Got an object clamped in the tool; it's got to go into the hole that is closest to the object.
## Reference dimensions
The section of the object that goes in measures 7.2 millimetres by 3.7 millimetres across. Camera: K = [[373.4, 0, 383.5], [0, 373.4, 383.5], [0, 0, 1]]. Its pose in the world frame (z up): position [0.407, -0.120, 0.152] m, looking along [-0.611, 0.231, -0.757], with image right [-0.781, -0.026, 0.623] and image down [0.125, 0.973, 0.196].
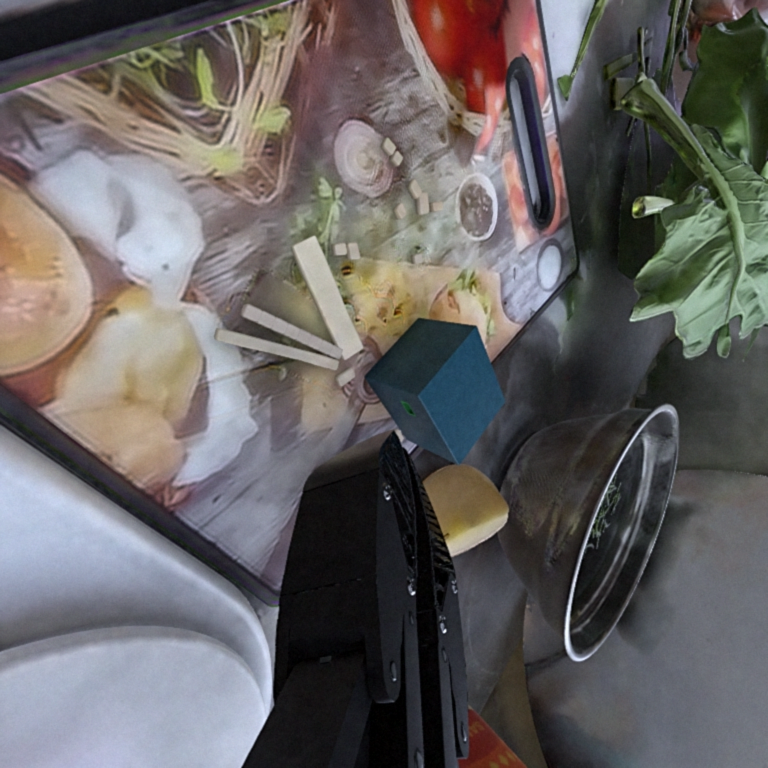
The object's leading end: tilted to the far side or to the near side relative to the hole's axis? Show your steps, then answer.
Leading end at (399, 432)
10 mm back along its center line: (385, 448)
If it were straight, that would be at (385, 449)
The difference has a component of 0.6 px to the near side
At about 0.48 px/mm, that's 0.6 / 0.48 = 1.2 mm
Its back end leans asin(1.2 / 10) = 7° that way, so its leading end points to the far side
=> far side

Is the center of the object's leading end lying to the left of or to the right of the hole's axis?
right

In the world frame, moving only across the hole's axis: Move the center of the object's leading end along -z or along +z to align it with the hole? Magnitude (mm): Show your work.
Move right ≈ -3.9 mm, along [-0.46, 0.57, 0.68]
Move to the far side ≈ -2.0 mm, along [-0.42, 0.53, -0.73]
z: -3.9 × 0.68 + -2.0 × -0.73 = -1.2 mm
=> -z, 1.2 mm

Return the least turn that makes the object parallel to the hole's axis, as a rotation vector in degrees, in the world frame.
[-3, 4, 5]

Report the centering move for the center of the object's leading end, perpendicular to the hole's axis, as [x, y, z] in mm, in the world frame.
[2.6, -3.3, -1.2]

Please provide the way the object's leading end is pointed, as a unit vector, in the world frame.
[-0.83, -0.55, -0.09]
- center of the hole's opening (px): (408, 408)
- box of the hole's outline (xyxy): [401, 401, 414, 415]
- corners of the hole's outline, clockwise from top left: (401, 401), (408, 404), (414, 415), (408, 412)
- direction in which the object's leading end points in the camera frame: [0.61, -0.65, 0.45]
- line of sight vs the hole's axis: 71°
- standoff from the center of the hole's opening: 10.9 mm
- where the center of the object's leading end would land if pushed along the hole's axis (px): (413, 415)
